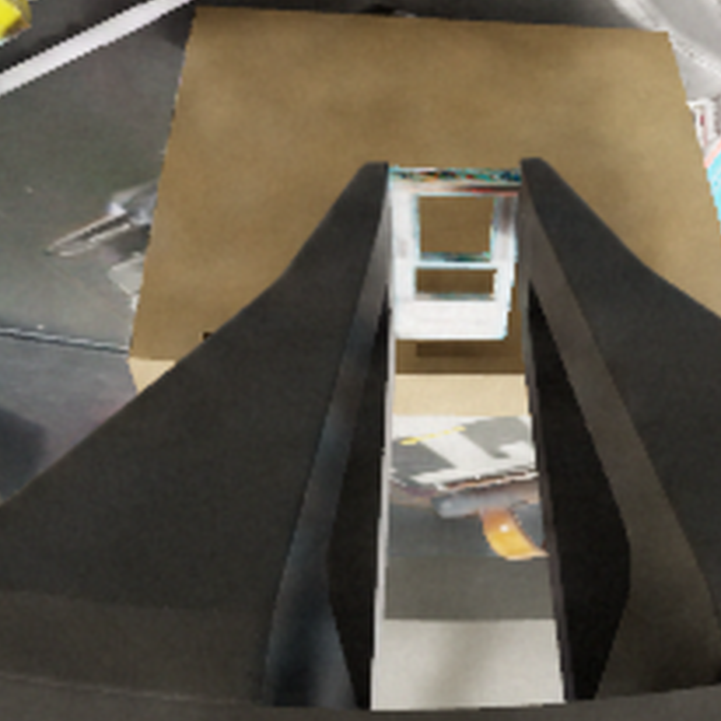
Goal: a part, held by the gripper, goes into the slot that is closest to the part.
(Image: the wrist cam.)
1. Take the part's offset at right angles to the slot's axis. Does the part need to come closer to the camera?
No.
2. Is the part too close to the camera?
Yes.
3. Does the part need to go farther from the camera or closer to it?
Farther from the camera, by 5 mm.
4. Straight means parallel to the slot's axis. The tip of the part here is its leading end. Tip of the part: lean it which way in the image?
Left
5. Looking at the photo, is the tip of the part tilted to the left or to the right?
To the right.
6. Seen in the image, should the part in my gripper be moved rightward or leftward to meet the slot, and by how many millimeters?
Rightward, 4 mm
